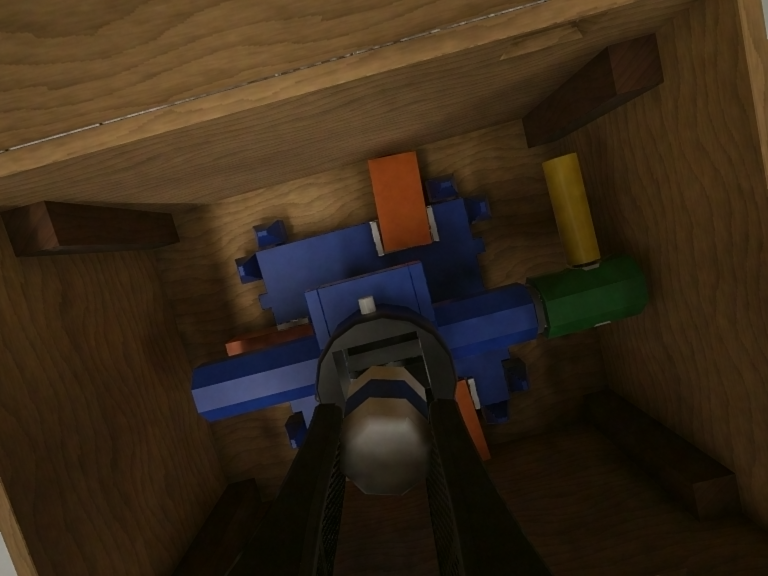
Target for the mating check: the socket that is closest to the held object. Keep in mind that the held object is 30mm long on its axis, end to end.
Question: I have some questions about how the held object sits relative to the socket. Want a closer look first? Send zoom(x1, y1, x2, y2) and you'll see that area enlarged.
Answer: zoom(250, 250, 480, 480)
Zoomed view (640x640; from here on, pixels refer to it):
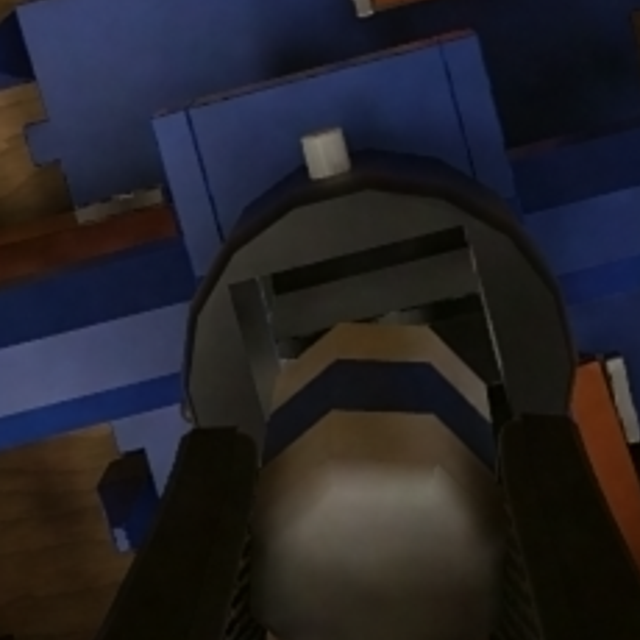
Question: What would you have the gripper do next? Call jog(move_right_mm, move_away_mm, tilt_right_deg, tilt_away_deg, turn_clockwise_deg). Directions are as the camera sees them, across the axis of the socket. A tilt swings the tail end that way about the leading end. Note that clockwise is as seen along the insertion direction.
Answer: jog(0.1, -0.4, 1, -9, 0)
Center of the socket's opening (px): [379, 378]
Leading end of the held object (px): [379, 409]
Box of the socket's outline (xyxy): [226, 222, 530, 528]
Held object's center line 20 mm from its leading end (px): [378, 519]
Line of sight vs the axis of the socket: 19 deg
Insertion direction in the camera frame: [0.00, -0.12, 0.99]
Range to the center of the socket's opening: 14.6 cm
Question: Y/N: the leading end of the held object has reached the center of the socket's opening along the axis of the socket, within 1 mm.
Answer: No
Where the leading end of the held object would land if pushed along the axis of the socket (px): [378, 381]
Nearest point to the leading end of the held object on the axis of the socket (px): [380, 405]
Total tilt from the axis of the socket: 9 deg
